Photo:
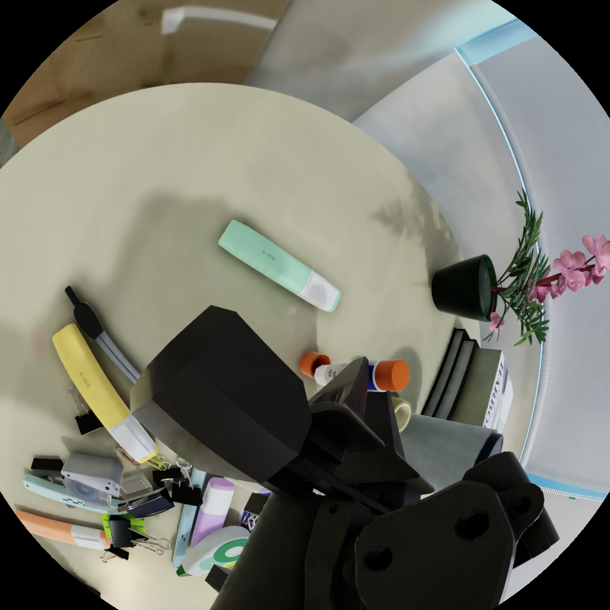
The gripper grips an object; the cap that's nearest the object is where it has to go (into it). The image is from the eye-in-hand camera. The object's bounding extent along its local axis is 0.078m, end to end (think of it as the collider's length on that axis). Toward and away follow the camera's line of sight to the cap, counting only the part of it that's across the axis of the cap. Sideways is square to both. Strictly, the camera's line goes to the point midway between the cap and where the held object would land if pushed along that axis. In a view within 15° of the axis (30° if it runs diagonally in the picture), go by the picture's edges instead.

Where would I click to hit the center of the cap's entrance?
(321, 367)
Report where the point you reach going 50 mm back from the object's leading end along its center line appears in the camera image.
(367, 375)
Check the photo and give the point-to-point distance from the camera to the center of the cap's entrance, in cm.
20.5 cm
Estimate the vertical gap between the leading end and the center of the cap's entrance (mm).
4.2 mm
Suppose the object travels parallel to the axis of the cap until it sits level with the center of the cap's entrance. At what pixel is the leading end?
(319, 374)
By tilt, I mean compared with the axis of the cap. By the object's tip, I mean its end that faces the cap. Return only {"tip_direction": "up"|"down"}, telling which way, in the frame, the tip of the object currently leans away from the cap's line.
{"tip_direction": "down"}
